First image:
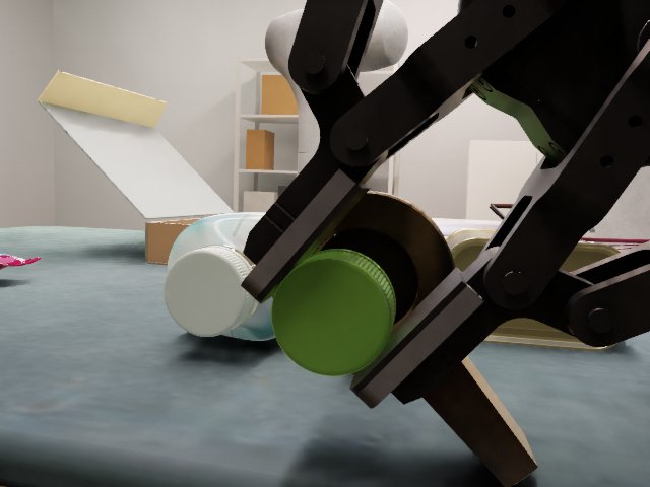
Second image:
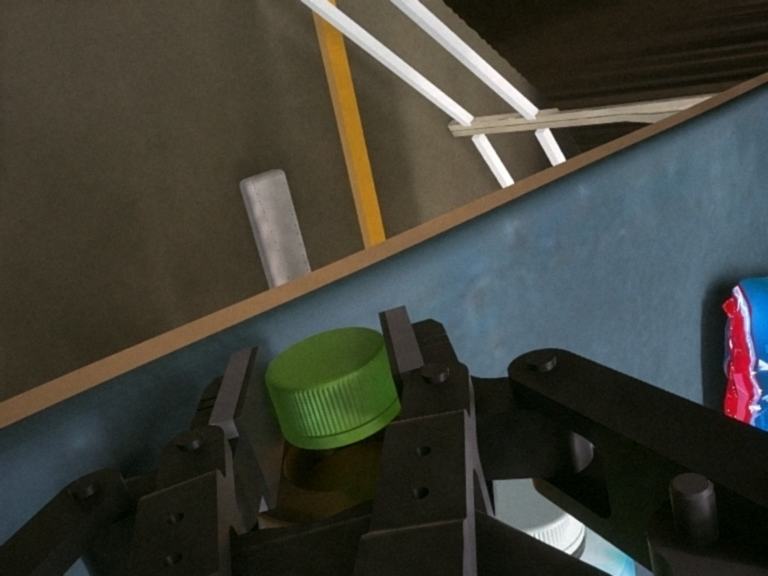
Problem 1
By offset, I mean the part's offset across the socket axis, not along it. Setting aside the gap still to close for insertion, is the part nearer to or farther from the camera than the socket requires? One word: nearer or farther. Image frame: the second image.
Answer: farther

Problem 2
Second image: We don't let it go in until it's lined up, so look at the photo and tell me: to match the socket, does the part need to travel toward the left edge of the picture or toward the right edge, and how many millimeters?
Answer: Toward the left edge, 1.8 mm
